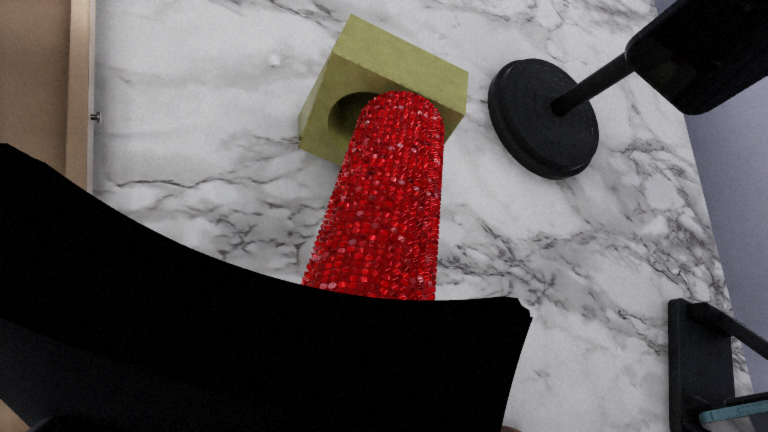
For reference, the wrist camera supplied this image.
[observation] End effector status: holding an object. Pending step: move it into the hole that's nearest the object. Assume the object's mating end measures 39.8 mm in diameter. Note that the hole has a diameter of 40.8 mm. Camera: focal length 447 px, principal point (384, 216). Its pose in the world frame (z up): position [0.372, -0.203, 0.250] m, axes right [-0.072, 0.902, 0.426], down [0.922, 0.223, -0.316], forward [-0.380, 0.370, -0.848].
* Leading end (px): (401, 127)
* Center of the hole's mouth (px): (369, 129)
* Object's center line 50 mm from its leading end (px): (387, 198)
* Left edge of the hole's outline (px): (327, 118)
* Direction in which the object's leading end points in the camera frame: [0.13, -0.67, 0.73]
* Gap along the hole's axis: 3.8 mm
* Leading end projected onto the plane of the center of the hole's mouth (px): (402, 122)

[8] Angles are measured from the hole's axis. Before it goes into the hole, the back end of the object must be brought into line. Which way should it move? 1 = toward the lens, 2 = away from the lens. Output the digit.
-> 2

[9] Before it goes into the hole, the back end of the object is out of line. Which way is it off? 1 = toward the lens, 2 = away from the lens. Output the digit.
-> 1

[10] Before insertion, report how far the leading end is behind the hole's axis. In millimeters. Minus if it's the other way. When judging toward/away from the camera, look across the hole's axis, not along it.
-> -9.1

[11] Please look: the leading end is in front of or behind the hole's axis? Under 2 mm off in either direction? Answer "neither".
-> In front

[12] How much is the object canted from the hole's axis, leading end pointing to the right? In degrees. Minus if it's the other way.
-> -1

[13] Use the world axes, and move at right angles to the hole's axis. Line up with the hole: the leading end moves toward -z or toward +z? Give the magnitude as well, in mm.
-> -z, 12.4 mm

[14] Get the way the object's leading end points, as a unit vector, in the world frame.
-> [-0.91, 0.24, -0.35]

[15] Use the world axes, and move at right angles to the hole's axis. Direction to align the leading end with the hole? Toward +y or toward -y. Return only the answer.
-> -y

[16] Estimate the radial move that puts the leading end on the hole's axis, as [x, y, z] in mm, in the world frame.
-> [0.8, -11.0, -12.4]

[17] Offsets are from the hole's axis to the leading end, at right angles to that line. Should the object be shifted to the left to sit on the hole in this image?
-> Yes

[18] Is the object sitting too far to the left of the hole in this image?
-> No
